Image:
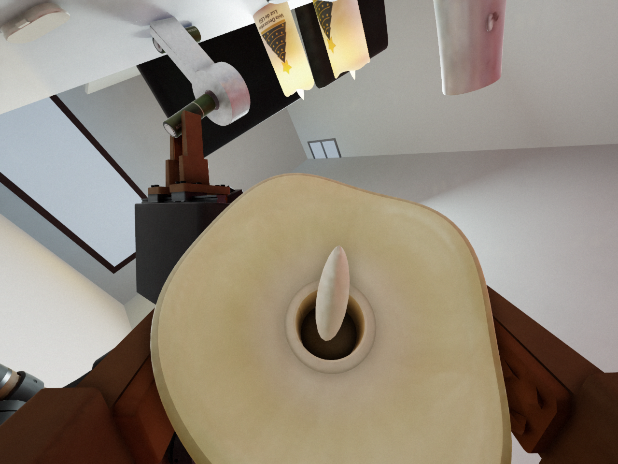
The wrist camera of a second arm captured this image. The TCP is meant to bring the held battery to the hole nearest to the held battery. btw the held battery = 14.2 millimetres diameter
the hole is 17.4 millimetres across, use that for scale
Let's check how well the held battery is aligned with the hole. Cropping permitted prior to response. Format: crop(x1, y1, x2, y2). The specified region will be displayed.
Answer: crop(150, 60, 250, 160)
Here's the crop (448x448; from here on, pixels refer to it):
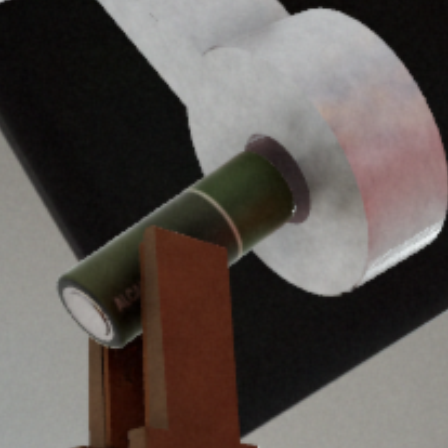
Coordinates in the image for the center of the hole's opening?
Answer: (277, 180)
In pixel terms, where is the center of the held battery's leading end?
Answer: (271, 182)
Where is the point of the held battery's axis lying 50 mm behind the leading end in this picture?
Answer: (88, 314)
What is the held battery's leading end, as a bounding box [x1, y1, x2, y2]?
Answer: [244, 148, 299, 215]
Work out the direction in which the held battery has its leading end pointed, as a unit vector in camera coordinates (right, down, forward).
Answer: [0.47, -0.74, 0.48]
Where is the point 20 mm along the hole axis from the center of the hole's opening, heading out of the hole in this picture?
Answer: (203, 216)
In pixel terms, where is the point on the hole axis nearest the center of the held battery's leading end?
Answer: (265, 186)
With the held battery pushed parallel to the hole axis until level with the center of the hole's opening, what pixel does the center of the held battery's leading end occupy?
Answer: (284, 176)
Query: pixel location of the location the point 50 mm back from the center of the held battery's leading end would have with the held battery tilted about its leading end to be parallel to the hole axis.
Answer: (65, 284)
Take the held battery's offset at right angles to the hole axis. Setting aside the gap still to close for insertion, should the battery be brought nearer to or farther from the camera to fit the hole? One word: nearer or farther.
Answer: farther
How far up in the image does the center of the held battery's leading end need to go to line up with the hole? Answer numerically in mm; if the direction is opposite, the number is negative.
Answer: -0.1
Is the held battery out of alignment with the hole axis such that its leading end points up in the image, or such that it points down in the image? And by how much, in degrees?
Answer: up, 6°
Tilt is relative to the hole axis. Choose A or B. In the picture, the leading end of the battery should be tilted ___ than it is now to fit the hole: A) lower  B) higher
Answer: A
